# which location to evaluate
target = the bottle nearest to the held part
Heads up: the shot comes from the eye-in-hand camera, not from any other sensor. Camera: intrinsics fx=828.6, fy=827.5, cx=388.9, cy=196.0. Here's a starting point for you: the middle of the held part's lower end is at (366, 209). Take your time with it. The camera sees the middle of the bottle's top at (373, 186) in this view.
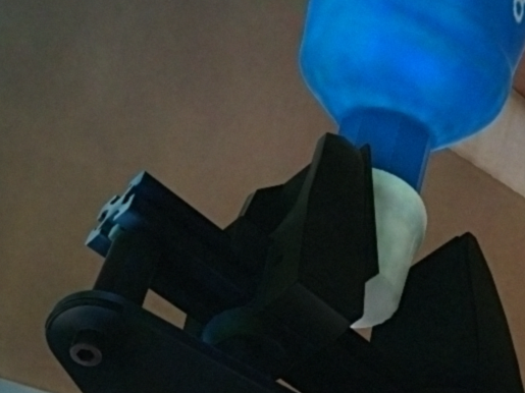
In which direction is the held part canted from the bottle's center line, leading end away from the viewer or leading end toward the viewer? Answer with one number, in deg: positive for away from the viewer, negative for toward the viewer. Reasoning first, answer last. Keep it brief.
If it were straight, the held part would be seen about 70° from end-on
It's seen about 46° from end-on
Its back end leans 70 - 46 = 24° toward the viewer, so its leading end points away from the viewer
So: 24

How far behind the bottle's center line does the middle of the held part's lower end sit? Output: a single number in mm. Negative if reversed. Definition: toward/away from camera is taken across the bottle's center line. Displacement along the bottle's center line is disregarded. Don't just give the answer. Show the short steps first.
Leading end at (366, 209), bottle at (373, 186)
Gap along the axis ≈ 5.7 mm
Pushed straight on, it lands at (373, 185)
Its miss has a component of 0.8 px toward the viewer
Scale that way ≈ 1.7 px/mm
Offset = 0.8 / 1.7 = 0.5 mm
So: -0.5

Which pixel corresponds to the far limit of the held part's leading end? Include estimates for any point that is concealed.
(356, 249)

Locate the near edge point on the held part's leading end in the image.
(377, 166)

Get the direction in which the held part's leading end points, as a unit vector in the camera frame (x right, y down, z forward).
[0.15, -0.69, 0.71]

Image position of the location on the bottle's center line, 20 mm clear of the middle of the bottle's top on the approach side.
(349, 274)
